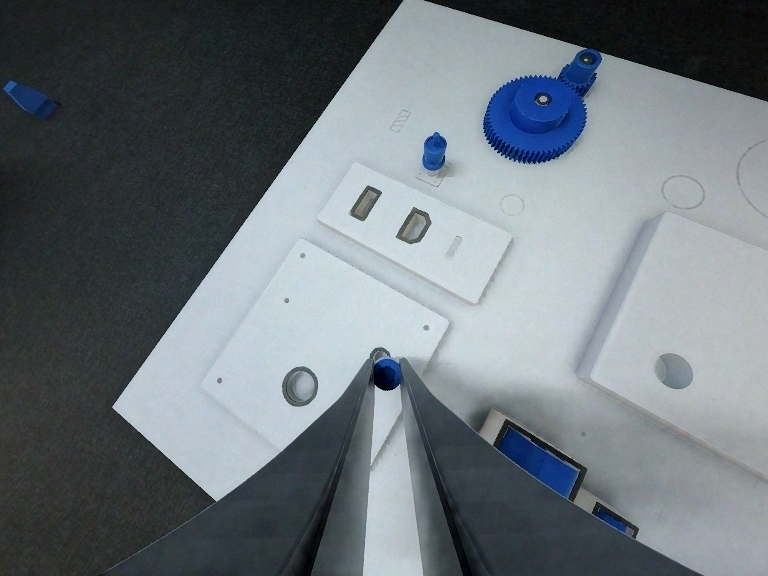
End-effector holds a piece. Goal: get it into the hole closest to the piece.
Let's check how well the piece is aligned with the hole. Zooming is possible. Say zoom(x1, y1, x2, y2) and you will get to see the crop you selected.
zoom(320, 320, 420, 420)
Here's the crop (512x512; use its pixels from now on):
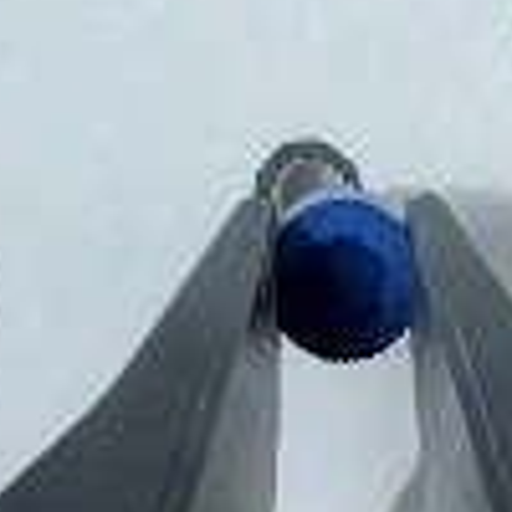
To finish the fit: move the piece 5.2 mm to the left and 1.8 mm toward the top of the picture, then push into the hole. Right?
No. Tilt the piece's back end 5° to the left and 5° toward the top of the picture, pivoting on its leading end. Then make that move, and slide it straight in.
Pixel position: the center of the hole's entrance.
(308,198)
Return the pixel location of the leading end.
(344,223)
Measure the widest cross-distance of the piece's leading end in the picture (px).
84 px
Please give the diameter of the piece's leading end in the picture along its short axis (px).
80 px
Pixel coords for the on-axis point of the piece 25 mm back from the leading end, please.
(343,272)
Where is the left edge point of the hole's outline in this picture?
(269,198)
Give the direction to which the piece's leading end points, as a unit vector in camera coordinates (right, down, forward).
[0.02, 0.13, 0.99]
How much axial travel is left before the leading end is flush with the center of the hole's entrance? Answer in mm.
Can't tell exactly when looking along the axis: roughly 0 to 15 mm. A look from the side would settle it.
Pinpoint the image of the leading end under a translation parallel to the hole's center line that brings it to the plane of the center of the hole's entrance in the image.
(355,215)
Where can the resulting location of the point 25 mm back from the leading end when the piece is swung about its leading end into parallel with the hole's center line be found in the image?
(315,245)
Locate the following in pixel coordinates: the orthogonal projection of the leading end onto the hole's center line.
(293,205)
